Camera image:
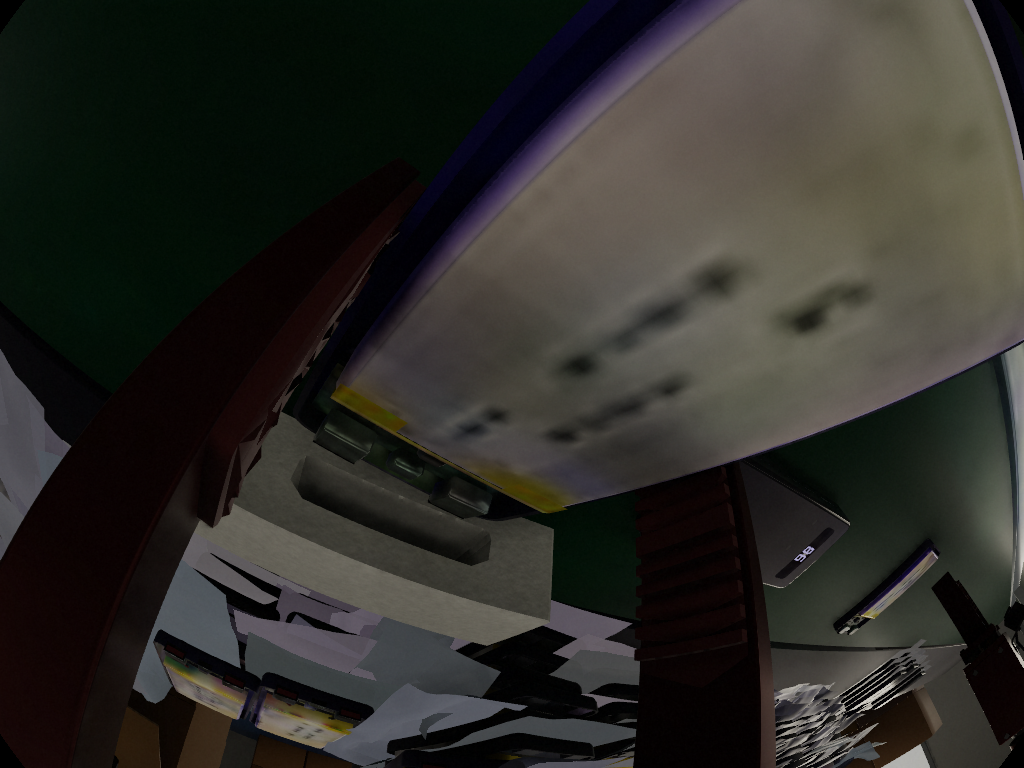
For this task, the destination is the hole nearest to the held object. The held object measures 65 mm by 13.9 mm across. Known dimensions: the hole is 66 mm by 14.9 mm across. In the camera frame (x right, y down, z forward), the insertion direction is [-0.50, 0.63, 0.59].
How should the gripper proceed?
Swing the held object's tail end 13° to the left and 13° further from the camera, pivoting on its leading end. Move the held object 7 mm to the right and 3 mm nearer to the camera. Then push it straight in.
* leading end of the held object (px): (398, 465)
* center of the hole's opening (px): (394, 515)
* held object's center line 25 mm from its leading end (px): (440, 443)
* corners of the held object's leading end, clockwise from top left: (314, 395), (488, 491), (478, 526), (295, 431)
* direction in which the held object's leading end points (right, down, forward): [-0.60, 0.36, 0.72]
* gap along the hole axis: 18 mm
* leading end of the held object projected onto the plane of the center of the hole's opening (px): (380, 495)
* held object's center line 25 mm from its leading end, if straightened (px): (431, 412)
